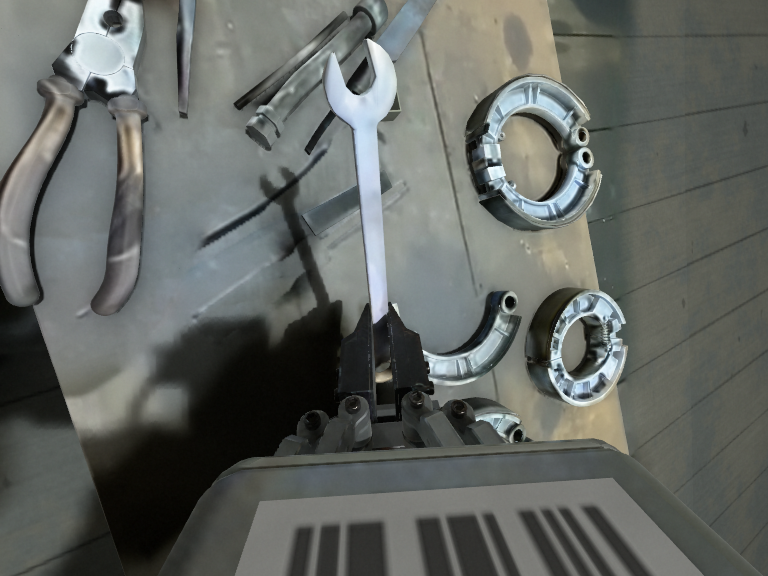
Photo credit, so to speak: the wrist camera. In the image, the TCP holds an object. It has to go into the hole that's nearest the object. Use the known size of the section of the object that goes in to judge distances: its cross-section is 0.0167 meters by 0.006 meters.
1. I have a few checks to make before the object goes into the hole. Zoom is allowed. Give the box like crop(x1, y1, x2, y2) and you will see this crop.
crop(250, 270, 450, 470)
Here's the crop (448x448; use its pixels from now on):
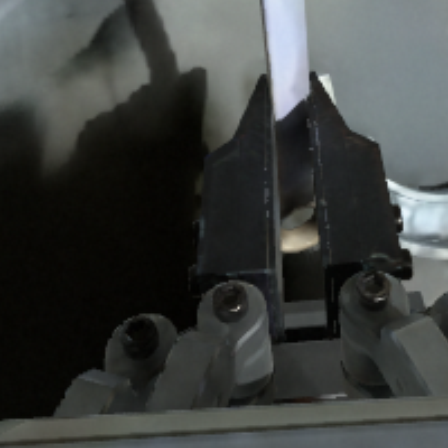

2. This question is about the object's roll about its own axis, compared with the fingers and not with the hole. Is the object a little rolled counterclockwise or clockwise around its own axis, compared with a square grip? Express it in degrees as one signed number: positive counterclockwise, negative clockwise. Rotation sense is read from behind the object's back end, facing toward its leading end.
19

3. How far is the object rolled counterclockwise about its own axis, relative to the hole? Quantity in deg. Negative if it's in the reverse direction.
18

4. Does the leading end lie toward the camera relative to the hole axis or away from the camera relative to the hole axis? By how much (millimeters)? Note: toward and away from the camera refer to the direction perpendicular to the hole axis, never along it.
1.6 mm away

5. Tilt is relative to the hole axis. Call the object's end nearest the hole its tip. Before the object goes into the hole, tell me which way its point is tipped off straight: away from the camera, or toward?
Away

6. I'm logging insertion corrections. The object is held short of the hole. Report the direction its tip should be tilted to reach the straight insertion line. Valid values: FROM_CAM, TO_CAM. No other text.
TO_CAM
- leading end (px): [299, 242]
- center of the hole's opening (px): [306, 327]
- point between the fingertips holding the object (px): [288, 75]
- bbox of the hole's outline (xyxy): [267, 310, 347, 345]
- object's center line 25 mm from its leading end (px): [294, 166]
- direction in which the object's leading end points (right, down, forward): [0.05, 0.84, 0.54]
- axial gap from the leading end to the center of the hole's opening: 26.2 mm
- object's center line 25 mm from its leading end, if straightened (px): [292, 156]
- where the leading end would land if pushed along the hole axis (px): [306, 322]
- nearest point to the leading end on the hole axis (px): [299, 246]
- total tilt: 9°
